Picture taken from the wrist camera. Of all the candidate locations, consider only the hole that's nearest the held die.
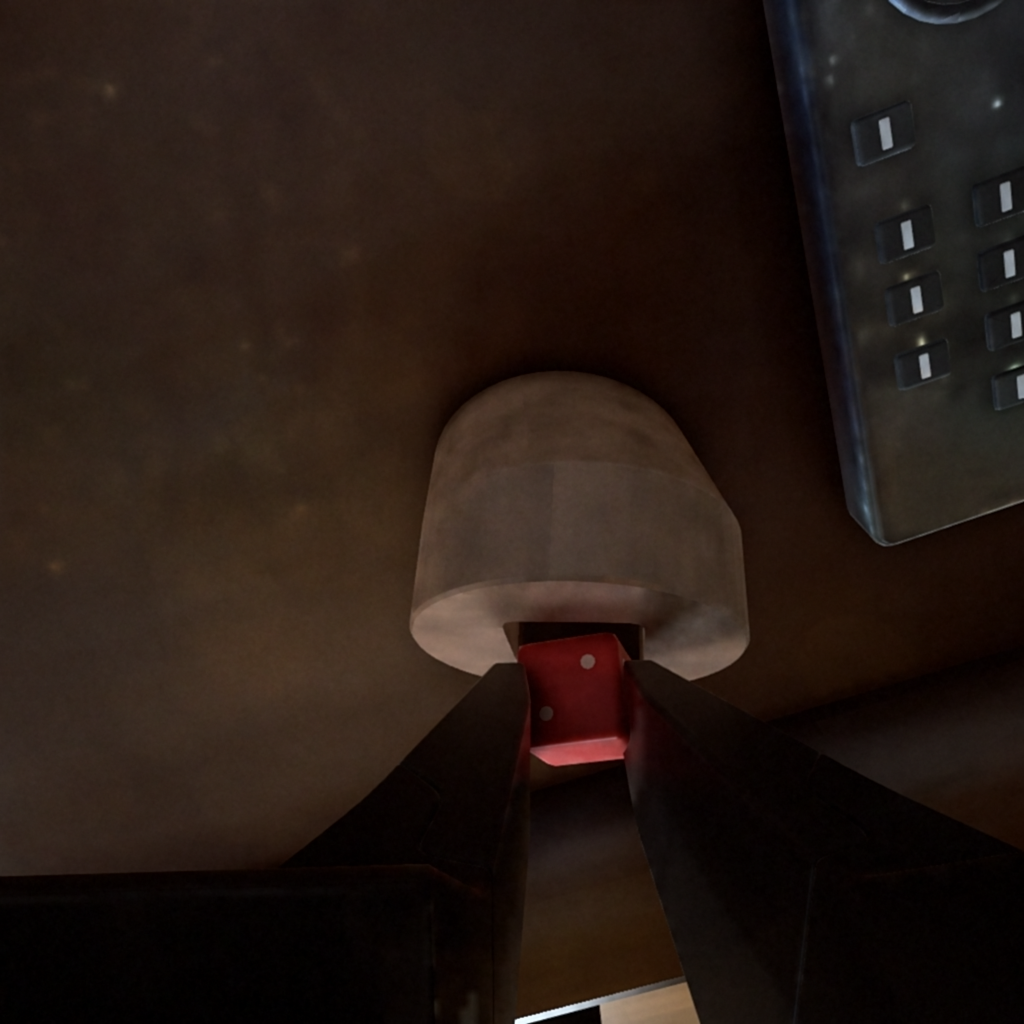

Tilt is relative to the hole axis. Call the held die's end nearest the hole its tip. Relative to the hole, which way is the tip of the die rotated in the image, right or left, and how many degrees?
Left, 6.2 degrees

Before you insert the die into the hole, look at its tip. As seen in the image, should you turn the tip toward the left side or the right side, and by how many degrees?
The right side, 6.2 degrees

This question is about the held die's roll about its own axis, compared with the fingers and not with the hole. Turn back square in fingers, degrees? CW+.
+19.6°

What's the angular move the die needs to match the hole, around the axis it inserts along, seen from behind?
10.3 degrees clockwise

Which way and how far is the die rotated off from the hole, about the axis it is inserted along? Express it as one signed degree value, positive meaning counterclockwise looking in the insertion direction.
+10.3°
